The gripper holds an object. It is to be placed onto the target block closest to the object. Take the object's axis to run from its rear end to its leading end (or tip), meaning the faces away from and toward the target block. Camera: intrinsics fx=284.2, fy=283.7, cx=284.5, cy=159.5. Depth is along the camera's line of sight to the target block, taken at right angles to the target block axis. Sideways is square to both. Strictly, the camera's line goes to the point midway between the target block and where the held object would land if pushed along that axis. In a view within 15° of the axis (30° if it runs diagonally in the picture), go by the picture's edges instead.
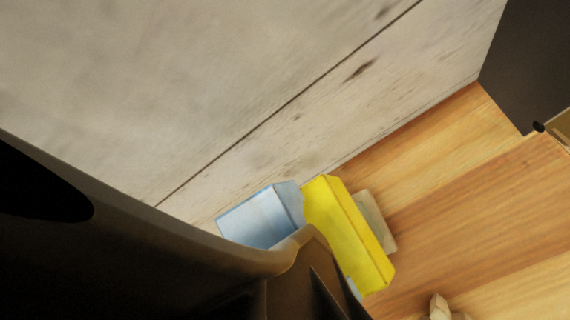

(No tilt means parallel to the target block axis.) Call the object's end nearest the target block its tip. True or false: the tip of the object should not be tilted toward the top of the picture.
True
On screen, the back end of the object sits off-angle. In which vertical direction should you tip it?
Up
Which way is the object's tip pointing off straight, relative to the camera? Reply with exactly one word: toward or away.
away
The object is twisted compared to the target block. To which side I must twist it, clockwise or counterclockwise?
Counterclockwise
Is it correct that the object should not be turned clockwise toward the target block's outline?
Yes
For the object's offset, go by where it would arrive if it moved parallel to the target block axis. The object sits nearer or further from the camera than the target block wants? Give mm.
Further, 10 mm.
